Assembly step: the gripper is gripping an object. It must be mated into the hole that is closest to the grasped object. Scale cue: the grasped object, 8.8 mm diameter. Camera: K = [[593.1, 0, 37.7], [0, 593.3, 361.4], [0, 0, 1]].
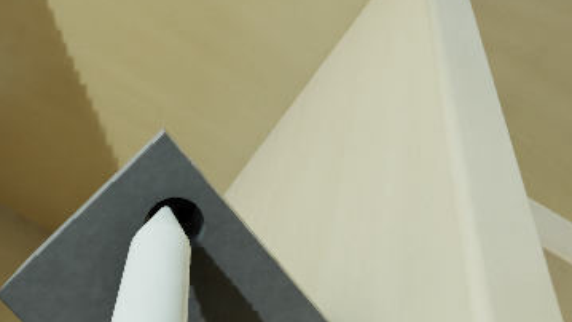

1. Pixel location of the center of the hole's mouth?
(173, 228)

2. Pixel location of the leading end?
(165, 210)

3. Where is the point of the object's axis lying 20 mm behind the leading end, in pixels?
(158, 259)

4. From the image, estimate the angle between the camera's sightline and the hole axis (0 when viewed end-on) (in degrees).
10

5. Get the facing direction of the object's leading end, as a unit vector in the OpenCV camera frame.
[0.22, -0.56, 0.80]

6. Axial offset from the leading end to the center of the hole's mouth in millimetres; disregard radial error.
Unclear when looking along the axis: about 0 to 8 mm. A look from the side would settle it.

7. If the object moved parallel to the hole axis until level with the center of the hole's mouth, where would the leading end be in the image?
(165, 209)

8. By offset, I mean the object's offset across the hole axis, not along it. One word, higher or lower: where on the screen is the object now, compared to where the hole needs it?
higher

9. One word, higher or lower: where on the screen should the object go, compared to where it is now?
lower

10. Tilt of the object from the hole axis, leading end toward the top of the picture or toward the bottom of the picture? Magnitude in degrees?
12° up

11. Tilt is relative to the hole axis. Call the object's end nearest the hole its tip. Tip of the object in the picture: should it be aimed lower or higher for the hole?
lower
